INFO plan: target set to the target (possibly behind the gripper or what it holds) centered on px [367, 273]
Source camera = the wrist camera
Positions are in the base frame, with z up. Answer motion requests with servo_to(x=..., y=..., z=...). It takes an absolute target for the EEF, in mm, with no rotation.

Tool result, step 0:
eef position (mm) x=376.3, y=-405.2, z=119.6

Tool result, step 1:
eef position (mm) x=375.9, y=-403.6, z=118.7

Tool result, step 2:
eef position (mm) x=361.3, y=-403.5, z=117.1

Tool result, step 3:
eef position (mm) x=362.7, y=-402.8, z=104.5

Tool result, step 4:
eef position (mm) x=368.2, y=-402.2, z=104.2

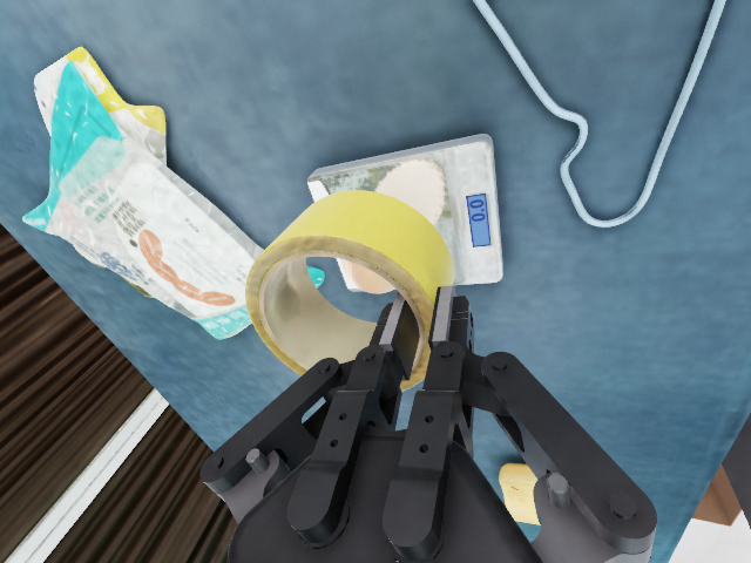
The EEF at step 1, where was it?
x=375.9, y=-403.6, z=118.7

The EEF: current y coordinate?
-402.2

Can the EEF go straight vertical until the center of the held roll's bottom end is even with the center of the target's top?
servo_to(x=368.2, y=-402.2, z=99.9)
